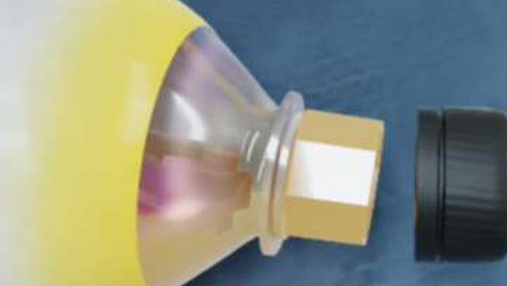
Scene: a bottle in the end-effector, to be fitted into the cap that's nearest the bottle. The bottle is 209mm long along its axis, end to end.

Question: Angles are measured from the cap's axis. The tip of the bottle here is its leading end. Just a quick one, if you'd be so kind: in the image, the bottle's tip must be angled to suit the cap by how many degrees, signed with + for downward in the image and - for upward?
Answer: -7.2°
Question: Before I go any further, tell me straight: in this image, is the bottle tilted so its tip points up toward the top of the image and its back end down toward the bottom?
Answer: No
